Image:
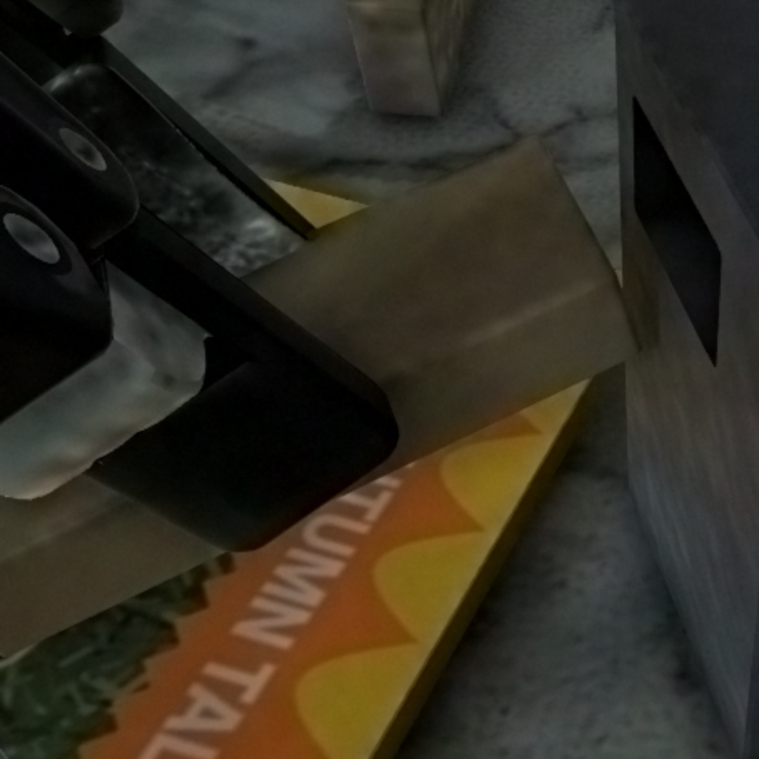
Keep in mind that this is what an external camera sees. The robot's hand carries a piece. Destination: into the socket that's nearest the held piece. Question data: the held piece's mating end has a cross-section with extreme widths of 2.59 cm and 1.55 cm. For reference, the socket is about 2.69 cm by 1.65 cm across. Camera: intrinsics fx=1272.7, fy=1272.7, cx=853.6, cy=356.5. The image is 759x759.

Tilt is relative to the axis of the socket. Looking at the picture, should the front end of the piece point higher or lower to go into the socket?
lower
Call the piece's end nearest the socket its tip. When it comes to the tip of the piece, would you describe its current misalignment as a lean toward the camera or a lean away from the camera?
Toward
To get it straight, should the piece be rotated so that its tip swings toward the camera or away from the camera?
Away from the camera
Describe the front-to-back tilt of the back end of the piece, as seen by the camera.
Leaning away from the camera
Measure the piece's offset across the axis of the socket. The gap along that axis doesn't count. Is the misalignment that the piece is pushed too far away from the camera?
Yes
